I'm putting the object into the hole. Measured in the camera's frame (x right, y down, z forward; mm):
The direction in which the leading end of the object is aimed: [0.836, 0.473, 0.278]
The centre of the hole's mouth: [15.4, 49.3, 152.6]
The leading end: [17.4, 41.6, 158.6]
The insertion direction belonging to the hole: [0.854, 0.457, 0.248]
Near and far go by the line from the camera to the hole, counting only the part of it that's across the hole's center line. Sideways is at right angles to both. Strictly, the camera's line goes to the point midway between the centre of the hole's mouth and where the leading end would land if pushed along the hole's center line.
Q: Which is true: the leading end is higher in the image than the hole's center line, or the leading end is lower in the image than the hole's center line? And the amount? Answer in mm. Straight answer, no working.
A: Higher, 8.9 mm
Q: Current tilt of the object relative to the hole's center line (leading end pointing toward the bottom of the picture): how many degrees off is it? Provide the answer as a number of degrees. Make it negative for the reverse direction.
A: 1
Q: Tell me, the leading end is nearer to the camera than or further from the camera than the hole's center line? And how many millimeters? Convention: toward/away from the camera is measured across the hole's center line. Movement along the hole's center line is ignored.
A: Further, 4.4 mm
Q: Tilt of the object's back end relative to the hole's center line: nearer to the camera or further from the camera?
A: Nearer
